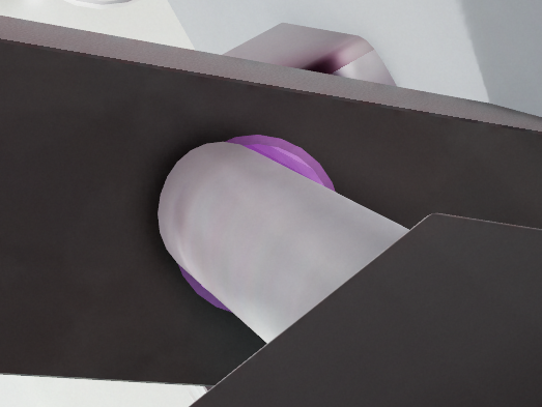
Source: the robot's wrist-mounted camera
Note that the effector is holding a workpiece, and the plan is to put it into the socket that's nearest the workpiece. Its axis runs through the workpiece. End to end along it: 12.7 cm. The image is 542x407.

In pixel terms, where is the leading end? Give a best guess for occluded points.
[220, 209]
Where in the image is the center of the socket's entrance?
[259, 227]
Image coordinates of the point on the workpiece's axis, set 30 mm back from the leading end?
[315, 274]
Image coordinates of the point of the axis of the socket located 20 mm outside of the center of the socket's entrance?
[311, 267]
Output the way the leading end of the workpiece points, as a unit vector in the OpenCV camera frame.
[-0.37, -0.30, 0.88]
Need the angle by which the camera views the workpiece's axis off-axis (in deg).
26°
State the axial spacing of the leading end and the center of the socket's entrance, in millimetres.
2.9 mm
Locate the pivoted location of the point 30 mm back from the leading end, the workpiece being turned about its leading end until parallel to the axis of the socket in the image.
[298, 273]
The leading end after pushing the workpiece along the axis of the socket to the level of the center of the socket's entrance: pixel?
[214, 204]
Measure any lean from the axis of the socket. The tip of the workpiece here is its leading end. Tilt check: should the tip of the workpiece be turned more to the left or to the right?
right
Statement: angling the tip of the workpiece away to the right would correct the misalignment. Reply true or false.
true
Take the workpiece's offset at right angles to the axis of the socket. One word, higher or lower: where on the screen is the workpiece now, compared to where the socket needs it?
higher
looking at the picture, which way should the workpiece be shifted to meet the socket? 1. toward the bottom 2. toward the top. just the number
1
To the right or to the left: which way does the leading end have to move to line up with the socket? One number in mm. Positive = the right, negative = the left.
+7.0
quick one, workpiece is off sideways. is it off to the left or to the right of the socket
to the left
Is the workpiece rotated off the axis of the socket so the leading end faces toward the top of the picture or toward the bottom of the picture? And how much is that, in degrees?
up, 1°
